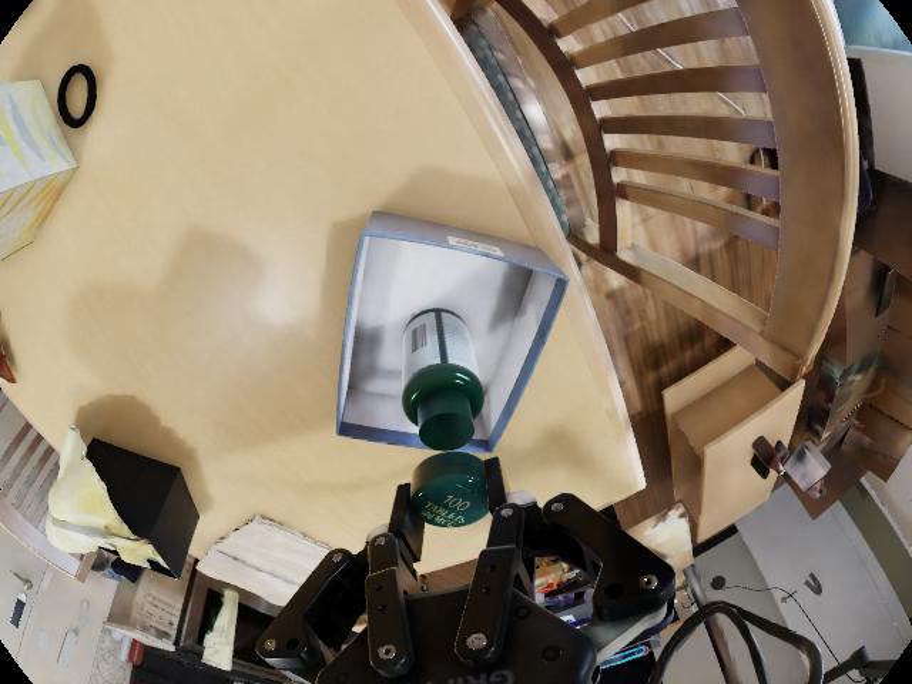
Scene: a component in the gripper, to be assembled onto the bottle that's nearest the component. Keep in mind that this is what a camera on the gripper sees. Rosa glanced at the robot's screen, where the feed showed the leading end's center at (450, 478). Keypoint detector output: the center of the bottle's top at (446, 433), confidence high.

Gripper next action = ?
Swing the component's back end 5° away from the camera, pivoting on its leading end. Shift the component 1 mm right and 2 mm toward the camera. Then guide it straight on.
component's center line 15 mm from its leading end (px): (453, 501)
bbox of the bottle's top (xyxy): [418, 412, 474, 451]
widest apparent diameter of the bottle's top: 56 px
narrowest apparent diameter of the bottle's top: 38 px
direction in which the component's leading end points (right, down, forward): [-0.09, -0.46, 0.89]
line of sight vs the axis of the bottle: 47°
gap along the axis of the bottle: 30 mm
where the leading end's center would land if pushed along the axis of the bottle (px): (445, 435)
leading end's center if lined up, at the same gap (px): (452, 476)
